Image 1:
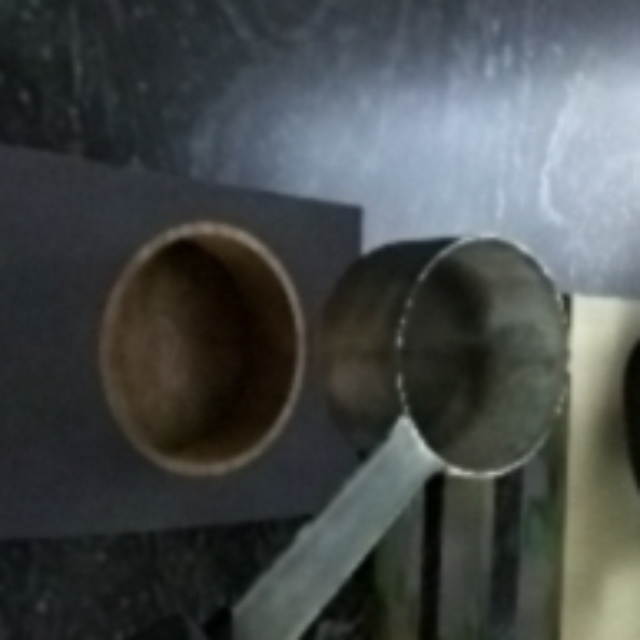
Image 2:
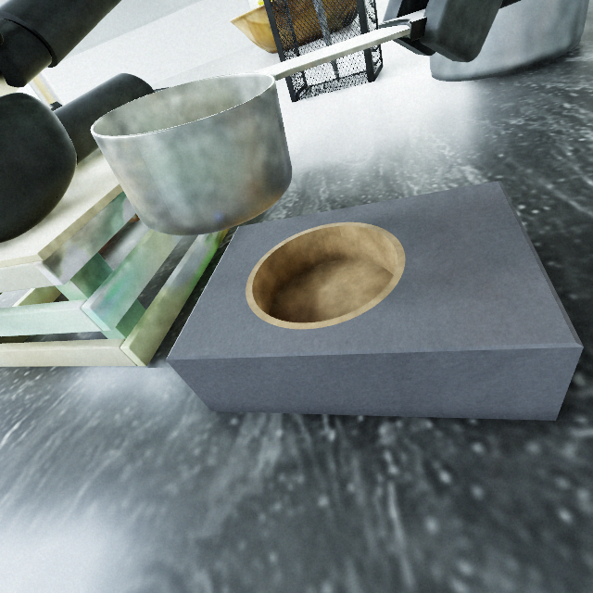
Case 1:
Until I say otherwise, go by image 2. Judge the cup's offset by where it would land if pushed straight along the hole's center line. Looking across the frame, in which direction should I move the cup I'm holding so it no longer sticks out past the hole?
To the right.
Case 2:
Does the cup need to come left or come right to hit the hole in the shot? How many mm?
Right, 19.7 mm
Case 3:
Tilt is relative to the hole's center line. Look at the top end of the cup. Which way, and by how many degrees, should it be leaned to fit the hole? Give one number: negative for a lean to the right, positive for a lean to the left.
+6°
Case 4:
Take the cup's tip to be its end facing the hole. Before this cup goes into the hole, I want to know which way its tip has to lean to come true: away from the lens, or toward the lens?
Toward the lens
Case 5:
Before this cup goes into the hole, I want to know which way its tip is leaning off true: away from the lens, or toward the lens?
Away from the lens
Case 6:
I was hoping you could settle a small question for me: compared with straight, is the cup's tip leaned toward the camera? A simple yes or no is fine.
No
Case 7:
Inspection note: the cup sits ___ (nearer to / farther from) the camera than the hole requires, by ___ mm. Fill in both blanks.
Farther from, 7.9 mm
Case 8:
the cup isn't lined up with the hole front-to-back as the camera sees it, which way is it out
back, away from the camera
